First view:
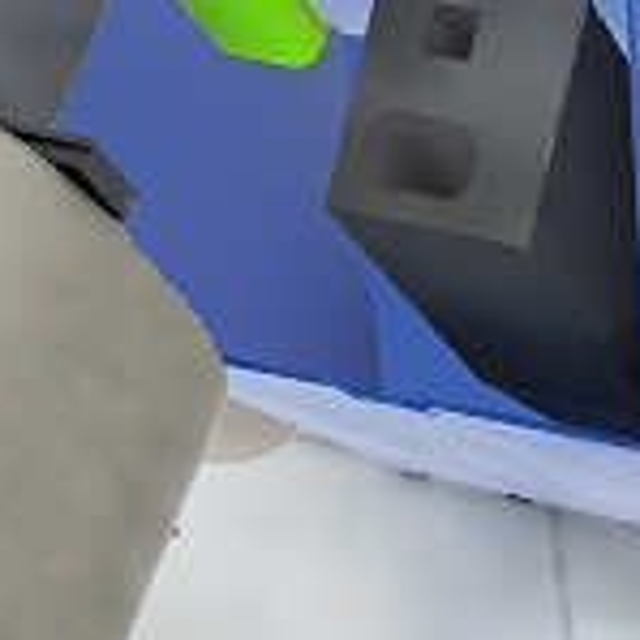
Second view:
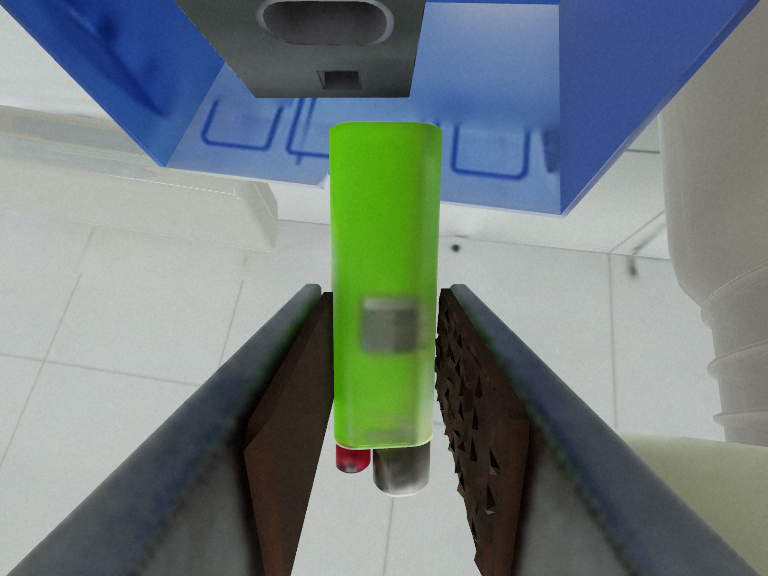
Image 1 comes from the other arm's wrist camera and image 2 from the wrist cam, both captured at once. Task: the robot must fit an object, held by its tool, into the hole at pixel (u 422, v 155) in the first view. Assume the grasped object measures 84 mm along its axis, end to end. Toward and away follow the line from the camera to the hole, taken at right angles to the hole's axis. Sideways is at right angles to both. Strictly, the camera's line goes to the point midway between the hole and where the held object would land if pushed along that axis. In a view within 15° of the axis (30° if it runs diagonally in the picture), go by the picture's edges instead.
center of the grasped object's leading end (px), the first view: (277, 35)
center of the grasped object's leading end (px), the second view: (385, 126)
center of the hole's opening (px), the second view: (326, 24)
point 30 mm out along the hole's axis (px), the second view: (329, 166)
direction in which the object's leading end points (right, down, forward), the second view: [0.00, -0.99, -0.11]
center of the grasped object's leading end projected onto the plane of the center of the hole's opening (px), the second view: (385, 23)
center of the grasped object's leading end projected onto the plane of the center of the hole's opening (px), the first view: (370, 146)
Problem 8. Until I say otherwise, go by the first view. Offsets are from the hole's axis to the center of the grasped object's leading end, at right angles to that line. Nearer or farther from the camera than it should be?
farther
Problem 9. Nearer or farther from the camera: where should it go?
nearer
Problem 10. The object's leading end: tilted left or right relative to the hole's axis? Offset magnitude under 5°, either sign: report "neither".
neither
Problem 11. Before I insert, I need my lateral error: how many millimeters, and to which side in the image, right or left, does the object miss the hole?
8 mm, left
